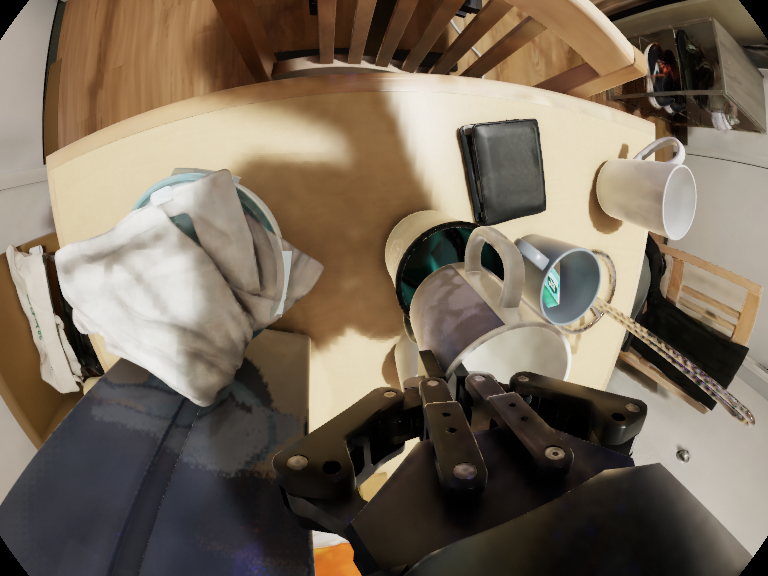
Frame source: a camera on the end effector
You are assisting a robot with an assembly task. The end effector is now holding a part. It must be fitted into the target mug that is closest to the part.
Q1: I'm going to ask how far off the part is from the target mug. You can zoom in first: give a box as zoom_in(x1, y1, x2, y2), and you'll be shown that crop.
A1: zoom_in(350, 170, 590, 410)
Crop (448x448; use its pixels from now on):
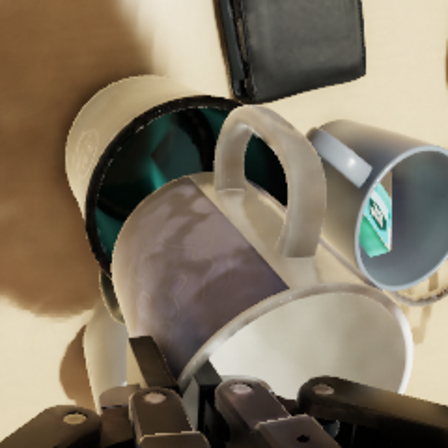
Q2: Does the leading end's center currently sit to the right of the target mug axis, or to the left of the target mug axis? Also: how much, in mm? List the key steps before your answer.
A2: Leading end at (202, 259), target mug at (197, 209)
Gap along the axis ≈ 33.7 mm
Pushed straight in, it lands at (176, 227)
Its miss has a component of 20.2 px left
Scale that way ≈ 2.06 px/mm
Offset = 20.2 / 2.06 = 9.8 mm
Final answer: 9.8 mm left
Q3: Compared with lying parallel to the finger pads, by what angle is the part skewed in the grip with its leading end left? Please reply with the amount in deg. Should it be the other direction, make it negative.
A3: 2
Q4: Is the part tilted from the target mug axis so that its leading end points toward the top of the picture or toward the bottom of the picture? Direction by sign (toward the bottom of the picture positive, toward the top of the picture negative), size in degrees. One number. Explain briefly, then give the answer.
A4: Leading end at (202, 259)
50 mm back along its center line: (246, 325)
If it were straight, that would be at (253, 323)
The difference has a component of 1.3 px toward the bottom of the picture
At about 2.58 px/mm, that's 1.3 / 2.58 = 0.5 mm
Its tail end leans asin(0.5 / 50) = 1° that way, so its leading end points toward the top of the picture
Final answer: -1
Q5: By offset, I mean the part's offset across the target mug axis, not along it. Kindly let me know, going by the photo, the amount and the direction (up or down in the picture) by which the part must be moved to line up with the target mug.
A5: Up, 8.5 mm
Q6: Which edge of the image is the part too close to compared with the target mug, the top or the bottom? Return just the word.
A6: bottom
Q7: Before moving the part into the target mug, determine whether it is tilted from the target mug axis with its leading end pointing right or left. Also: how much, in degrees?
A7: 3 degrees right
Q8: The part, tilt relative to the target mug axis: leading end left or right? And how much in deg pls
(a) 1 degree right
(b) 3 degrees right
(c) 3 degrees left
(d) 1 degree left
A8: b
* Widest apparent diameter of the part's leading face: 183 px
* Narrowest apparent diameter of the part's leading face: 155 px
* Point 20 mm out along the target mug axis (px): (214, 225)
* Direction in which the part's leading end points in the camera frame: [-0.09, -0.38, 0.92]
